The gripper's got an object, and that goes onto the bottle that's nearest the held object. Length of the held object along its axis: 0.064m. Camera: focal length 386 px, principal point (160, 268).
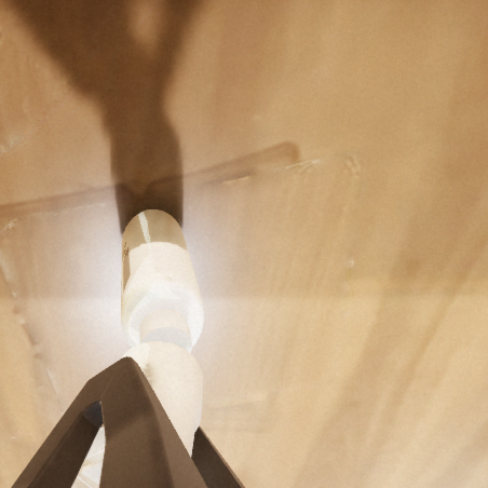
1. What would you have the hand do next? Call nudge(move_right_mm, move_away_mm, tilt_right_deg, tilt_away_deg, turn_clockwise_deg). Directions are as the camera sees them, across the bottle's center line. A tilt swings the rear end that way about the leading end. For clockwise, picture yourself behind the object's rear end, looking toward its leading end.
nudge(2.7, -1.5, 10, 5, 0)
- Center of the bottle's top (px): (166, 347)
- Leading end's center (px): (160, 374)
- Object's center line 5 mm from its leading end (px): (158, 387)
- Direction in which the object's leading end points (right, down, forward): [0.10, -0.48, 0.87]
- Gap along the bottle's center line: 8.7 mm
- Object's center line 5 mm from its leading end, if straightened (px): (161, 388)
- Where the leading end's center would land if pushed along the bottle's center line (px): (157, 351)
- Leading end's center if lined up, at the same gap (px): (169, 369)
